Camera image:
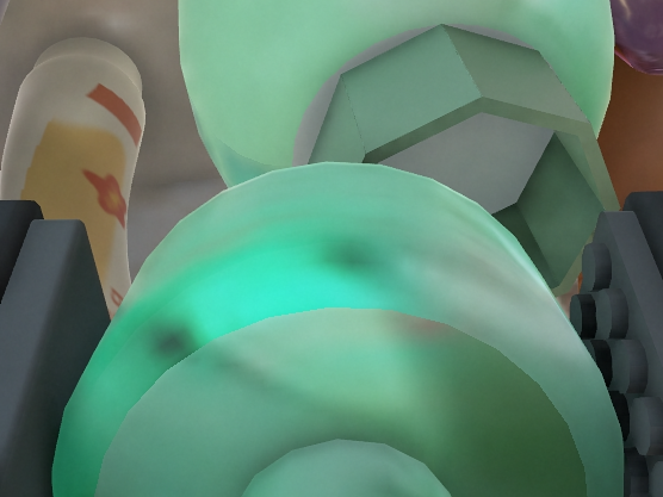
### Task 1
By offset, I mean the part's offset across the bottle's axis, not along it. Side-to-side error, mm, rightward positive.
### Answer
-14.6 mm

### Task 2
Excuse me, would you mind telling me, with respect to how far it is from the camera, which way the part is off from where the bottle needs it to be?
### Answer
Too near the camera

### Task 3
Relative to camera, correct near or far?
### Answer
Far

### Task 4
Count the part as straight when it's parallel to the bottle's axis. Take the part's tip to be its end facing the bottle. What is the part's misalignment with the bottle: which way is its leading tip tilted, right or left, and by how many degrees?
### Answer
Right, 2 degrees

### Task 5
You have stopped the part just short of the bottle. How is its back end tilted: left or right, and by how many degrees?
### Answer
Left, 2°

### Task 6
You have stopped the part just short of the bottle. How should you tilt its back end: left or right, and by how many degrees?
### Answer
Right, 2°

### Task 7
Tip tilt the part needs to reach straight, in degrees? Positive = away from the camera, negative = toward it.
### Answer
-20°

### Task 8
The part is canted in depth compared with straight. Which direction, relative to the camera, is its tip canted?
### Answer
Away from the camera

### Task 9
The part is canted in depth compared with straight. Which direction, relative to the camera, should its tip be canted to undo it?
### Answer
Toward the camera
